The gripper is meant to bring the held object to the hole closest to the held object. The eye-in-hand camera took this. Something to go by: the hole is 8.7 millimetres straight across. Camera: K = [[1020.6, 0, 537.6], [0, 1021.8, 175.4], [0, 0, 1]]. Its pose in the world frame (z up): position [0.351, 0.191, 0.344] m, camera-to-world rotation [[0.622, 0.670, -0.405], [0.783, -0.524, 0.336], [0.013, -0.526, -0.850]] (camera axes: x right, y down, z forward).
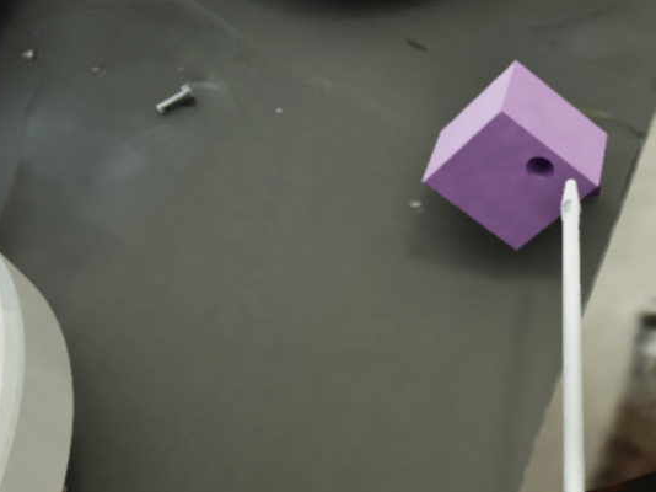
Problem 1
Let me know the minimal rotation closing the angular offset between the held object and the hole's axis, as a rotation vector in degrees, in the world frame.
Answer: [2, -1, -7]
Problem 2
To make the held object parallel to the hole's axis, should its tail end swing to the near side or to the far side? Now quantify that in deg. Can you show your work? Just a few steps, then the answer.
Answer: If it were straight, the held object would be seen about 39° from end-on
It's seen about 38° from end-on
Its tail end leans 39 - 38 = 1° to the near side, so its leading end points to the far side
Final answer: far side, 1°
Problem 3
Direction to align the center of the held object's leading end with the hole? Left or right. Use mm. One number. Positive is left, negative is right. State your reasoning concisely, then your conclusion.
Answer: Leading end at [570, 183], hole at [539, 168]
Gap along the axis ≈ 8.8 mm
Pushed straight in, it lands at [574, 165]
Its miss has a component of 33.1 px right
Scale that way ≈ 3.31 px/mm
Offset = 33.1 / 3.31 = 10.0 mm
Final answer: 10.0
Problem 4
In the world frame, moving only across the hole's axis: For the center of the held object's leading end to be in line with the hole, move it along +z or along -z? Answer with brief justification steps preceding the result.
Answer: Move right ≈ -10.0 mm, along [0.76, 0.65, -0.09]
Move to the far side ≈ 4.1 mm, along [0.16, -0.31, -0.94]
z: -10.0 × -0.09 + 4.1 × -0.94 = -3.0 mm
Final answer: -z
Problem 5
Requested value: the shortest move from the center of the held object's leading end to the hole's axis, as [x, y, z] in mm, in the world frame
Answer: [-6.9, -7.7, -2.9]
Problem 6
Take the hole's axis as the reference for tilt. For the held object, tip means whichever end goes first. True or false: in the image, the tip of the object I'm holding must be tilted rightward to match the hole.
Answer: True
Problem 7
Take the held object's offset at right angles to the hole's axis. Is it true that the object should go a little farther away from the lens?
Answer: Yes
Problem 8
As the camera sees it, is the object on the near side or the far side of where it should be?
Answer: the near side
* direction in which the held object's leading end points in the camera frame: [0.02, -0.61, 0.79]
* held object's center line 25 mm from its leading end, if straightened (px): [559, 239]
